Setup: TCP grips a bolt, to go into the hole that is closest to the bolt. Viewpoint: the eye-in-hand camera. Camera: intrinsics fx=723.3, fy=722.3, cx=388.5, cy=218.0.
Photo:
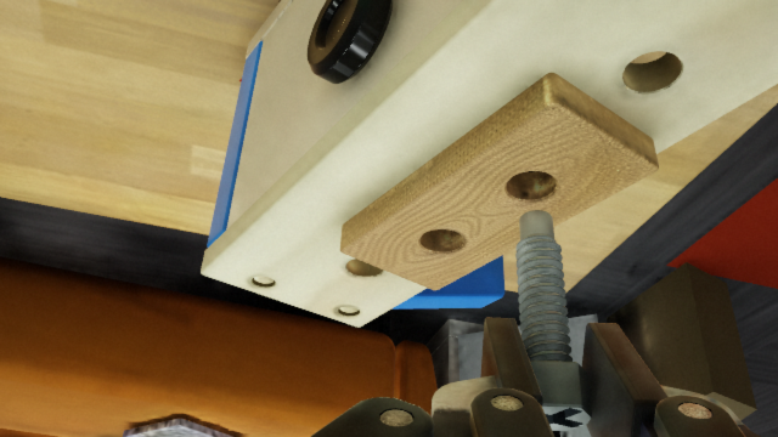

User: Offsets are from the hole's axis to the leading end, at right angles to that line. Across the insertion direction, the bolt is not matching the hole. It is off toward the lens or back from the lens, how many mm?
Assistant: Toward the lens, 2 mm.
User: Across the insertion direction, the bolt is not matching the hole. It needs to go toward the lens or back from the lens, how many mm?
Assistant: Back from the lens, 2 mm.
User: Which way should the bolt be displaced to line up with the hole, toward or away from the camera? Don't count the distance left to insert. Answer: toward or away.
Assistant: away
